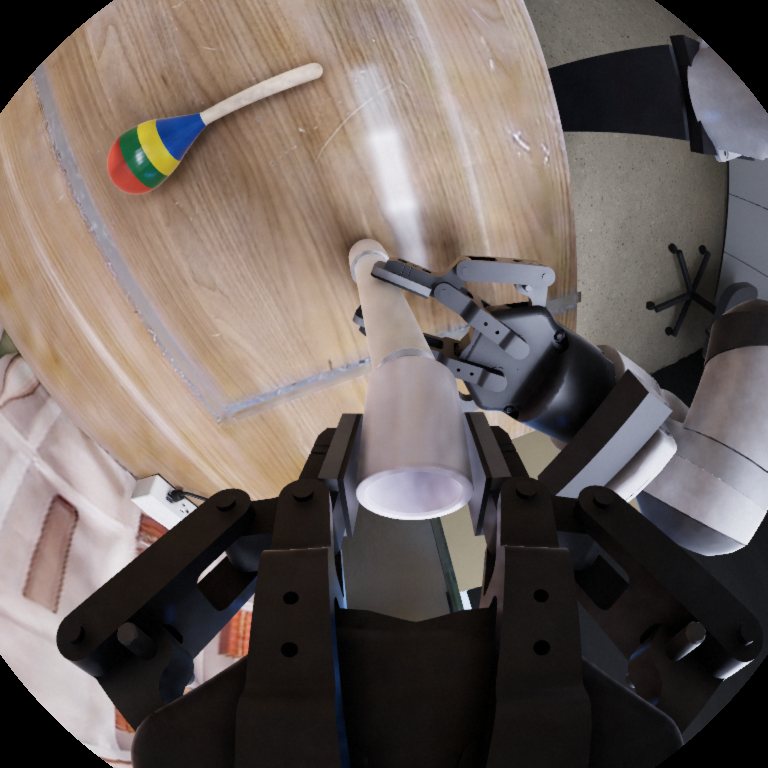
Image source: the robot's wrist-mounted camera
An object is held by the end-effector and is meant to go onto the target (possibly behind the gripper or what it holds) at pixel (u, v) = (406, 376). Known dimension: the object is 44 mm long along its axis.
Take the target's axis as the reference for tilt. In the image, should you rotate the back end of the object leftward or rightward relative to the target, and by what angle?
Rightward, 11°
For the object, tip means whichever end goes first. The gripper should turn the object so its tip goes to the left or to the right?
So the tip goes to the left.
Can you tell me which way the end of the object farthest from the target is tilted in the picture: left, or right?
Left
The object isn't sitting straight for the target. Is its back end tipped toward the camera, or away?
Away
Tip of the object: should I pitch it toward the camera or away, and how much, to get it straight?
Away, 2°
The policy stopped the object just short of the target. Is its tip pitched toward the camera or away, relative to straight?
Its tip is pitched toward the camera.
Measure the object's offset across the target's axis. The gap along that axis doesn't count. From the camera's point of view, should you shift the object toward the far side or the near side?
The far side
